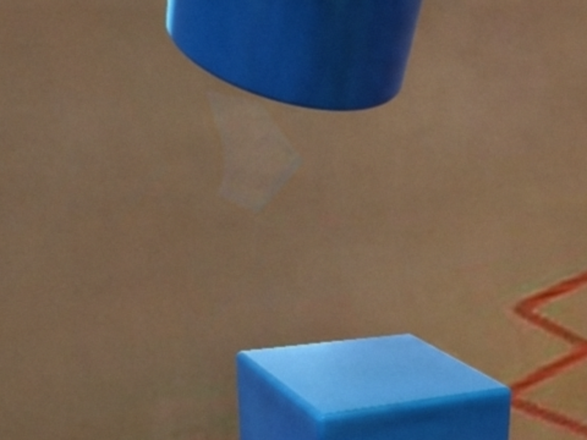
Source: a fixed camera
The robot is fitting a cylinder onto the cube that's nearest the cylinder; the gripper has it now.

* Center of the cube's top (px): [371, 368]
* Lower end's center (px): [288, 54]
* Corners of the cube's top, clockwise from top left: [232, 350], [412, 331], [515, 388], [318, 416]
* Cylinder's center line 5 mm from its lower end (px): [294, 17]
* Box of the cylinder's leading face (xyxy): [165, 0, 401, 114]
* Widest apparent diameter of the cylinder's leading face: 243 px
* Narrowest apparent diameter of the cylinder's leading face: 94 px
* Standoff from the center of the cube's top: 40.6 mm
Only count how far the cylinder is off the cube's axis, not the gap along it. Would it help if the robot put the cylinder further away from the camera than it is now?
No
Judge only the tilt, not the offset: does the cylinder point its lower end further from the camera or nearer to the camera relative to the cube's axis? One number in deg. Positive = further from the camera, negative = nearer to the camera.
21
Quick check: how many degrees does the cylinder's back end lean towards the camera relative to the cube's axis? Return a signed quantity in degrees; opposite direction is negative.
21
